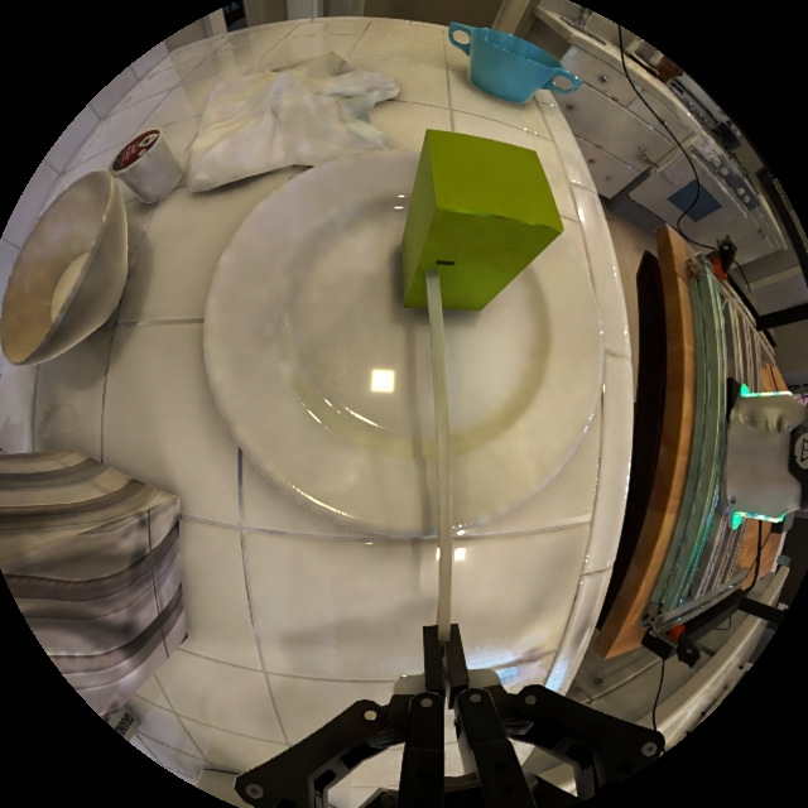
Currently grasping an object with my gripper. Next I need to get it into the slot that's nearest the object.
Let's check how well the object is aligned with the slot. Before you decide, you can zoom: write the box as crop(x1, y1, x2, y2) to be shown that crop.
crop(380, 230, 510, 360)
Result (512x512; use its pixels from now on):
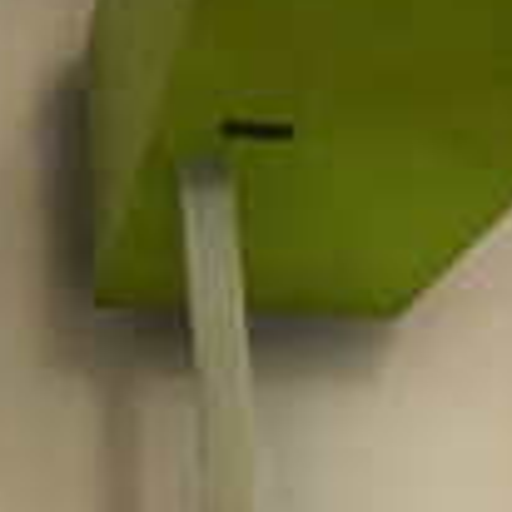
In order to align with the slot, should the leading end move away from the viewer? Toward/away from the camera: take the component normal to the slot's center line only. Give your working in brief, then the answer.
Leading end at x=204, y=163, slot at x=257, y=130
Gap along the axis ≈ 1.3 mm
Pushed straight in, it lands at x=203, y=151
Its miss has a component of 17.4 px away from the viewer
Scale that way ≈ 5.07 px/mm
Offset = 17.4 / 5.07 = 3.4 mm
=> no
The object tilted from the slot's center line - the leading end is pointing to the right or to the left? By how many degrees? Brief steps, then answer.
Leading end at x=204, y=163
20 mm back along its center line: x=218, y=360
If it were straight, that would be at x=216, y=359
The difference has a component of 1.6 px to the right
At about 11.19 px/mm, that's 1.6 / 11.19 = 0.1 mm
Its rear end leans asin(0.1 / 20) = 0° that way
=> 0 degrees
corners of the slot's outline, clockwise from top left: x=223, y=120, x=297, y=126, x=289, y=141, x=216, y=136
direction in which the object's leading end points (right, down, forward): [-0.04, -1.00, 0.04]
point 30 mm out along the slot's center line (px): x=281, y=440
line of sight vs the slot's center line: 60 degrees
